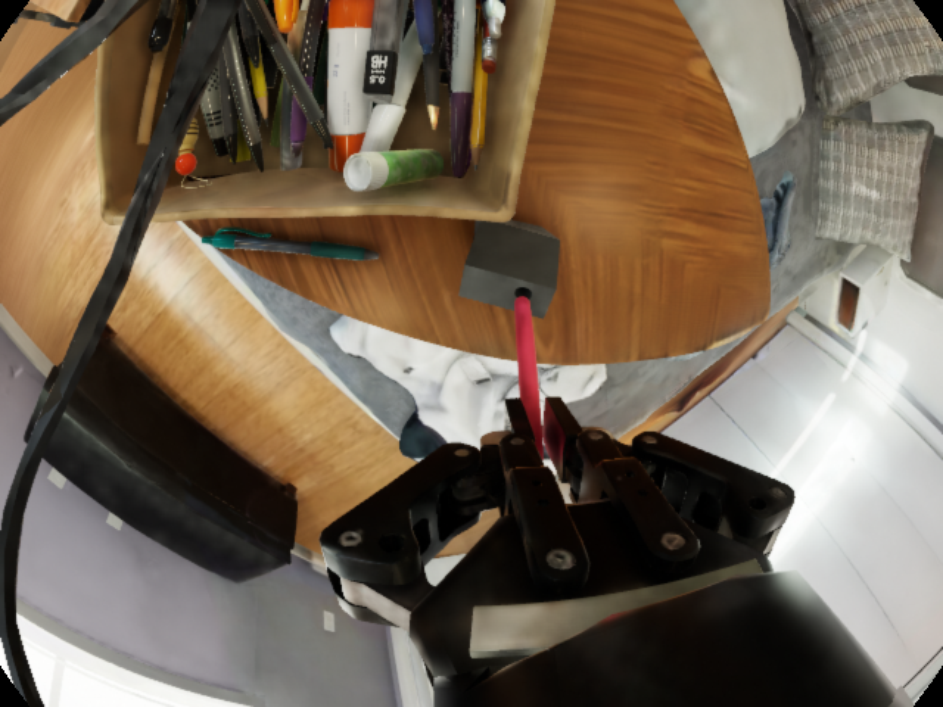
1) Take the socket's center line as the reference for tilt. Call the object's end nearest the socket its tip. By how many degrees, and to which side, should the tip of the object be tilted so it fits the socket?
11° to the right

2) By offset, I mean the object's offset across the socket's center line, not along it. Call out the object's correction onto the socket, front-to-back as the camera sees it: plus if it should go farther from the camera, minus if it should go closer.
+3 mm

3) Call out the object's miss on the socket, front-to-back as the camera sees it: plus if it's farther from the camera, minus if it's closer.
-3 mm

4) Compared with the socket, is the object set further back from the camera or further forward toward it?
Further forward
